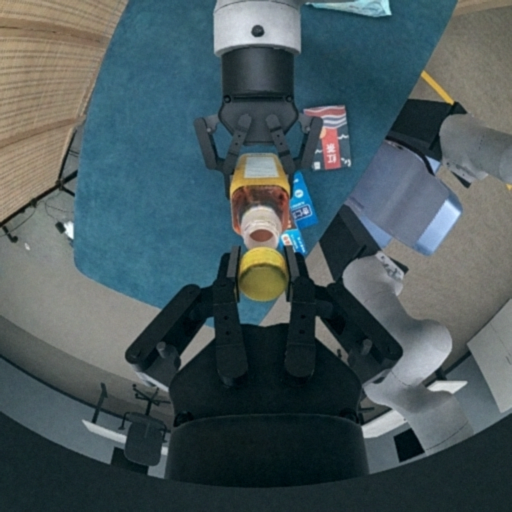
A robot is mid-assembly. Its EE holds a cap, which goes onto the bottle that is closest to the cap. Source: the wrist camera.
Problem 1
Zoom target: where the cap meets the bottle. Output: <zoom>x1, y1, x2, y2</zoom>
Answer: <zoom>220, 190, 330, 300</zoom>
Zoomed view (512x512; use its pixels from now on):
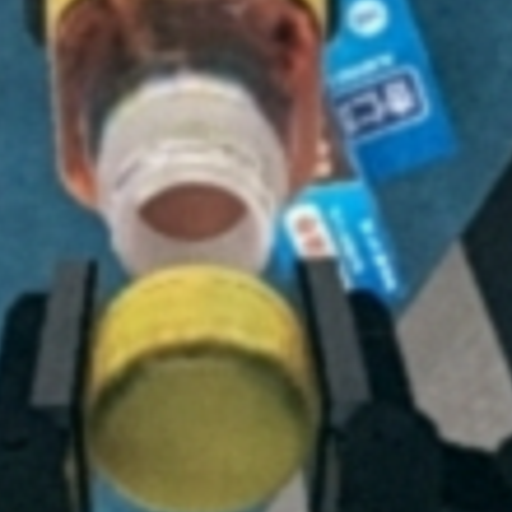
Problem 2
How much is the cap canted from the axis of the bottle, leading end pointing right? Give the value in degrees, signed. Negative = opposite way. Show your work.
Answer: Leading end at (198, 349)
20 mm back along its center line: (200, 438)
If it were straight, that would be at (201, 437)
The difference has a component of 0.2 px left
At about 7.39 px/mm, that's 0.2 / 7.39 = 0.0 mm
Its tail end leans asin(0.0 / 20) = 0° that way
Answer: 0
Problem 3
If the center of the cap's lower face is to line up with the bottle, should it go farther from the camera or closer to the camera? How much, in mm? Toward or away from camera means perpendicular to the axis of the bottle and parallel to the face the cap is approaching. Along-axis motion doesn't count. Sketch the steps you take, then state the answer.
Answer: Leading end at (198, 349), bottle at (194, 241)
Gap along the axis ≈ 19.8 mm
Pushed straight on, it lands at (195, 277)
Its miss has a component of 35.6 px farther from the camera
Scale that way ≈ 5.25 px/mm
Offset = 35.6 / 5.25 = 6.8 mm
Answer: 6.8 mm closer
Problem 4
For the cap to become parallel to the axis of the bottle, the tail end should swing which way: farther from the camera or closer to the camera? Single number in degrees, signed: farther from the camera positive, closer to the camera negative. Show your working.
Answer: Leading end at (198, 349)
20 mm back along its center line: (200, 438)
If it were straight, that would be at (201, 437)
The difference has a component of 1.2 px farther from the camera
At about 5.58 px/mm, that's 1.2 / 5.58 = 0.2 mm
Its tail end leans asin(0.2 / 20) = 1° that way, so its leading end points closer to the camera
Answer: -1
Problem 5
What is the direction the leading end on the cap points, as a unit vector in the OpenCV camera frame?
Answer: [0.00, -0.57, 0.82]
